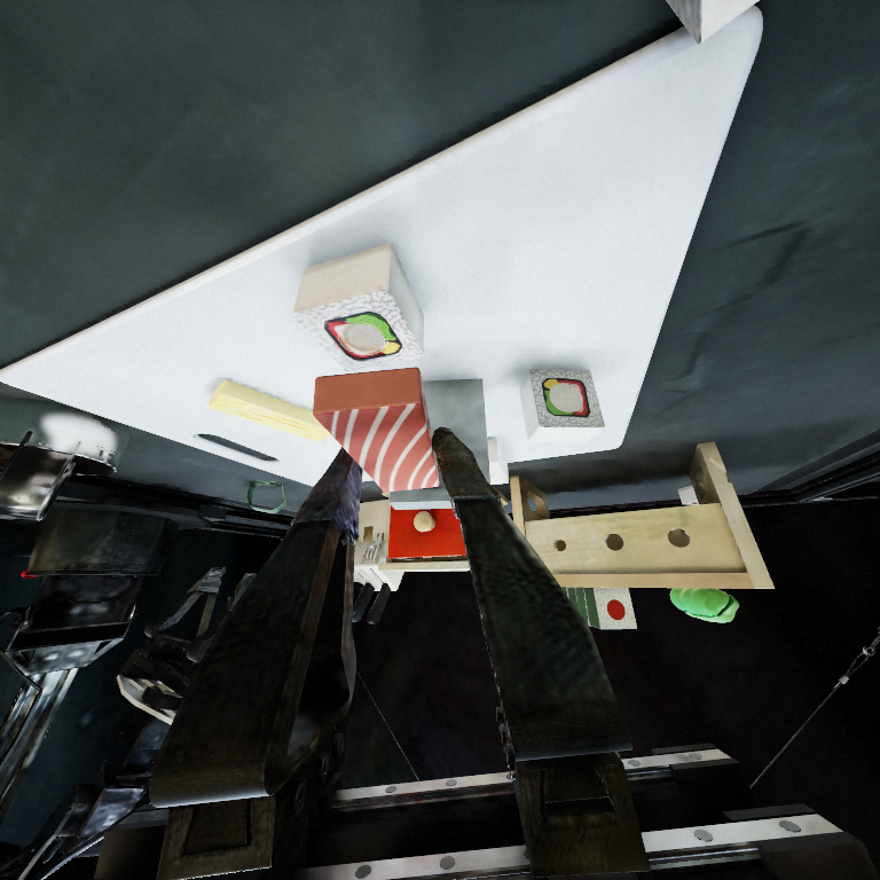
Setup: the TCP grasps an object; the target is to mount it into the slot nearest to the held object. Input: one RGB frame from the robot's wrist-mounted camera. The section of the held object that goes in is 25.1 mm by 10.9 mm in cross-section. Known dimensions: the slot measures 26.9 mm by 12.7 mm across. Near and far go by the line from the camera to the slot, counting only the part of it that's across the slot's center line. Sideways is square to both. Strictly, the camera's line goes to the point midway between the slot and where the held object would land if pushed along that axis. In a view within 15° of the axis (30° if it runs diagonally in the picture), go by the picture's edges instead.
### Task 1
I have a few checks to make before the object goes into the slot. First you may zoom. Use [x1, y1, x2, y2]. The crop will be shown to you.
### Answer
[280, 390, 490, 600]
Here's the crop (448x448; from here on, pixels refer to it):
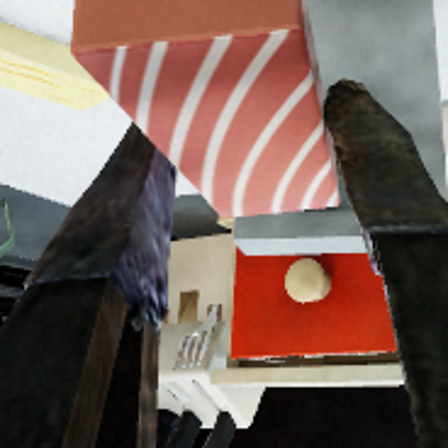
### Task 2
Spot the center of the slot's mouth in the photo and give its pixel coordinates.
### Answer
[323, 186]
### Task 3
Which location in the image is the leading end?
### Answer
[279, 188]
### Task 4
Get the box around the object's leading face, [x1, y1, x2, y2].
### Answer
[220, 158, 340, 219]
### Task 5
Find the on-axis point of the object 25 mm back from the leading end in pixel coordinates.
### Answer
[260, 149]
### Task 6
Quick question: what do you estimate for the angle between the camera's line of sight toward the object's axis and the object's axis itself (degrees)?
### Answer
18
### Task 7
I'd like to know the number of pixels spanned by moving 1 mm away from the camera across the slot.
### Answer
3.9
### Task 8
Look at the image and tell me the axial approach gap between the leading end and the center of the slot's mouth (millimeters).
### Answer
23.9
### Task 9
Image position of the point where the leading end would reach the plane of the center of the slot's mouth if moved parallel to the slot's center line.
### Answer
[293, 215]
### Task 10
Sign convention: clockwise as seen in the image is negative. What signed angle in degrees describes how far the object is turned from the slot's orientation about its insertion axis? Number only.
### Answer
5
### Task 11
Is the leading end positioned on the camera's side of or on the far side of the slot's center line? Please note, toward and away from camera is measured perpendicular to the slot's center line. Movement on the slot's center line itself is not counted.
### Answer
Camera's side
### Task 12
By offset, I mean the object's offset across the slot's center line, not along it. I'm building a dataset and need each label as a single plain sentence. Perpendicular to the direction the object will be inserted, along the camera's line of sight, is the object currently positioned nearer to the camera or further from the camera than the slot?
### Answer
It is positioned nearer to the camera.
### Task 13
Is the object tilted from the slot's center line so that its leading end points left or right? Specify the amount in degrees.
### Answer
0 deg
